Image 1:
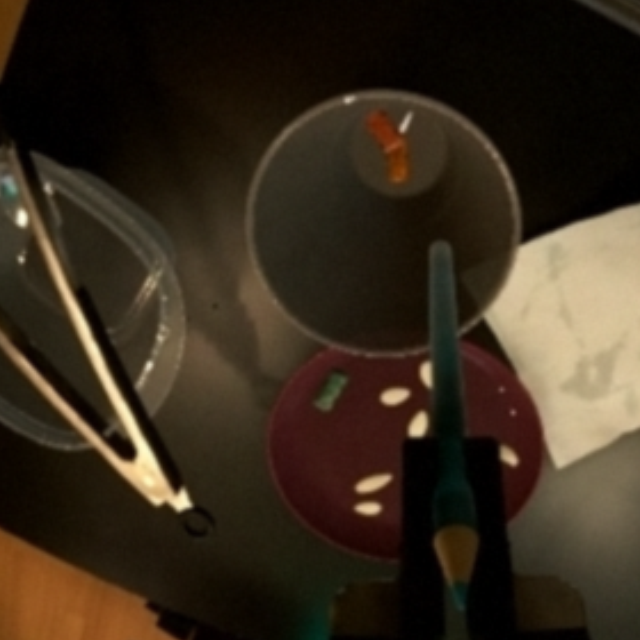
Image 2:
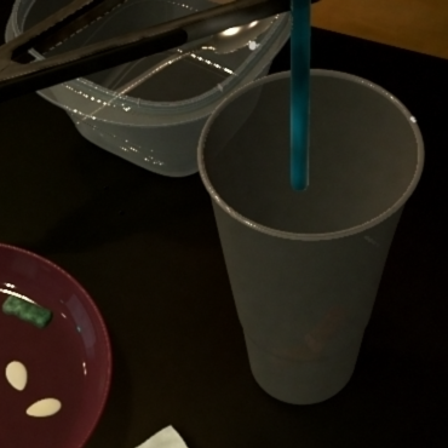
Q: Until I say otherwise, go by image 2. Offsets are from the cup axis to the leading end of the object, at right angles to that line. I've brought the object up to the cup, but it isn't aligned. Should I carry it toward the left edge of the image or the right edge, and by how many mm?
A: The right edge, 4 mm

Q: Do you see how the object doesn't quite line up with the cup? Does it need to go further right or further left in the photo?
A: It needs to go further right.

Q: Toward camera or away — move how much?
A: 21 mm away from the camera.

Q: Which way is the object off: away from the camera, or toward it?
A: toward

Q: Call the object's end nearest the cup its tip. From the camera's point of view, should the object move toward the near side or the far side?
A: Toward the far side.
